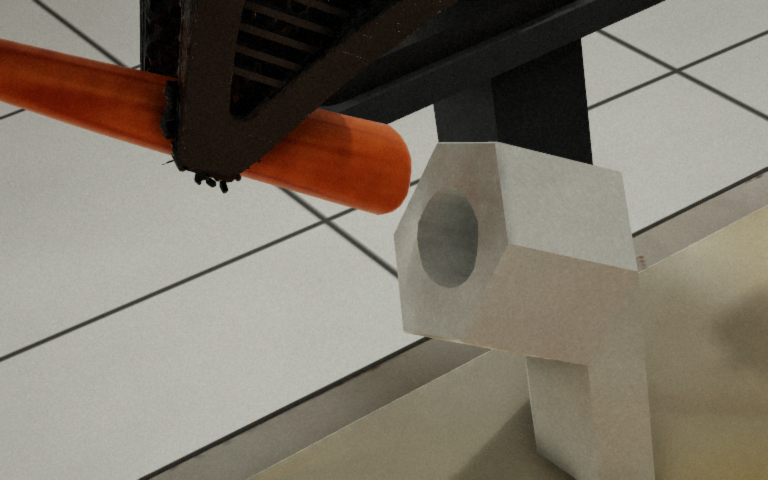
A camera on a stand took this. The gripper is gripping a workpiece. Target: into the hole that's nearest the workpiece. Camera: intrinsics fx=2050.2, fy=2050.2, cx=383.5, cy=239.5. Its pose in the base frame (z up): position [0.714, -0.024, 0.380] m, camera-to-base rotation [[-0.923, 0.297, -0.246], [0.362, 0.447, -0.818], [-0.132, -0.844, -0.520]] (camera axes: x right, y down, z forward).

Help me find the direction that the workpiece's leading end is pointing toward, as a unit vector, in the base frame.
[-0.84, 0.01, -0.54]

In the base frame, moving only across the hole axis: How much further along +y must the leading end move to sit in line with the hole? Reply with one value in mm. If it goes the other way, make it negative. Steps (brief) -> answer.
Move toward the bottom of the picture ≈ 12.0 mm, along [0.48, 0.34, -0.81]
Move to the far side ≈ -3.2 mm, along [0.18, -0.94, -0.29]
y: 12.0 × 0.34 + -3.2 × -0.94 = 7.1 mm
=> 7.1

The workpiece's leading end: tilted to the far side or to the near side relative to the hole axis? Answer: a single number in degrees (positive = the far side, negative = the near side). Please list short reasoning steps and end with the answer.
If it were straight, the workpiece would be seen about 61° from end-on
It's seen about 61° from end-on
Its rear end leans 61 - 61 = 0°
=> 0

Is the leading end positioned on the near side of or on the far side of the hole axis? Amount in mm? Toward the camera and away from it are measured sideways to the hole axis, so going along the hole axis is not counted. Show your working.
Leading end at (393, 173), hole at (448, 238)
Gap along the axis ≈ 16.0 mm
Pushed straight in, it lands at (452, 186)
Its miss has a component of 6.9 px to the far side
Scale that way ≈ 2.17 px/mm
Offset = 6.9 / 2.17 = 3.2 mm
=> far side, 3.2 mm

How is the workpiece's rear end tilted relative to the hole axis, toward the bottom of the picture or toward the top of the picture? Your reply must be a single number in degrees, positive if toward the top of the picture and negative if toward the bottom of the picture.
1

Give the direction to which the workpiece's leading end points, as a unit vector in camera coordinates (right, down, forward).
[0.85, 0.21, 0.48]

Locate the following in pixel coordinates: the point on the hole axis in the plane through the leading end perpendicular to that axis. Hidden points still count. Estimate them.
(389, 226)

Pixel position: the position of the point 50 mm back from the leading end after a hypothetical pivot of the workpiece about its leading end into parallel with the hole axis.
(197, 128)
